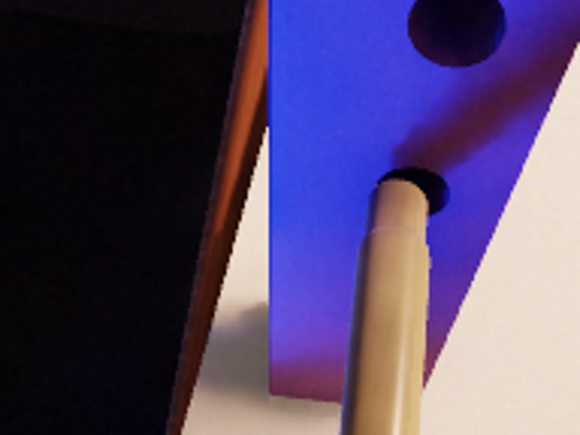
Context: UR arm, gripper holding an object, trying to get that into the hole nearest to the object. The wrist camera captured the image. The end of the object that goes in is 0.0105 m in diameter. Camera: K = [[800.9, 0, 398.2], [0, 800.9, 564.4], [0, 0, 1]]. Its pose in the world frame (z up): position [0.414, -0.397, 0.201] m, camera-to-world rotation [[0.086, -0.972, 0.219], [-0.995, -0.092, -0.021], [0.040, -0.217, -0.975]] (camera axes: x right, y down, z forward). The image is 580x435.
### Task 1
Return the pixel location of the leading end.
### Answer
[397, 201]

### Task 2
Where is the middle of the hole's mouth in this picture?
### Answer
[412, 194]

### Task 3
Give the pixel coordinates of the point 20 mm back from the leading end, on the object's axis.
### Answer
[388, 313]

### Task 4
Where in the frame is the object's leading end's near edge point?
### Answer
[398, 177]

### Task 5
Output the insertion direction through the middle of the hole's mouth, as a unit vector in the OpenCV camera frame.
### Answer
[0.06, -0.97, 0.22]

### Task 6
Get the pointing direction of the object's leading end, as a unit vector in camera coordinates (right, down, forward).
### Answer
[0.06, -0.94, 0.34]

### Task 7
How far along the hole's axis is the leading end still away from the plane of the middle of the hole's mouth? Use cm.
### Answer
0.5 cm

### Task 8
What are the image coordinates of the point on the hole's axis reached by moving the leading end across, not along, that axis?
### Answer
[411, 219]

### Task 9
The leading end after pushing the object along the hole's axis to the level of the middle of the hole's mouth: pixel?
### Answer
[399, 174]

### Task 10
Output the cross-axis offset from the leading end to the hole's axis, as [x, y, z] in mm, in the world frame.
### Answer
[0.1, -2.3, -4.1]

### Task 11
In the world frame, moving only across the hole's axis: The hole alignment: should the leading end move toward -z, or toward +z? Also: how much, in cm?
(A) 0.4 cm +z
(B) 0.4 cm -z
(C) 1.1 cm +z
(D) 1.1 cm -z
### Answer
B

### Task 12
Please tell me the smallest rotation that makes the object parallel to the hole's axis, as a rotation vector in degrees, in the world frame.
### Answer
[0, -7, 0]

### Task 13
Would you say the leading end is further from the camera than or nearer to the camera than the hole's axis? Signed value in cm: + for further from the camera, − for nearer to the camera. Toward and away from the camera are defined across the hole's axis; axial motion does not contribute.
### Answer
-0.4

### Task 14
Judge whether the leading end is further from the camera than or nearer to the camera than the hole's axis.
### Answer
Nearer

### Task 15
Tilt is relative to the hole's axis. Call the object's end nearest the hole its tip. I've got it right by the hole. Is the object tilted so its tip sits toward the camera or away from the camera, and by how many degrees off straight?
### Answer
Tip away from the camera, 7.0°

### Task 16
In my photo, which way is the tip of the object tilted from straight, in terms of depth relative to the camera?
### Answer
Away from the camera
